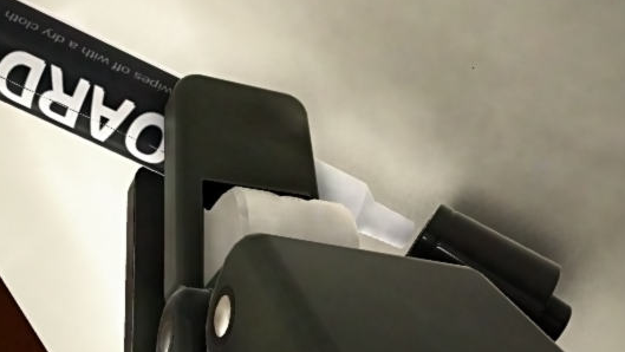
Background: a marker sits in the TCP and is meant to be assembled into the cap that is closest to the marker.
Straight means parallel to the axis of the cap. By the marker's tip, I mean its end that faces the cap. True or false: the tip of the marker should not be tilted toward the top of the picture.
True
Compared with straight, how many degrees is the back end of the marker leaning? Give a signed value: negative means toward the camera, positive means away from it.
-20°
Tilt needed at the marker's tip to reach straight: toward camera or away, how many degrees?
Toward, 20°
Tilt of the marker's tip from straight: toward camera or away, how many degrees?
Away, 20°
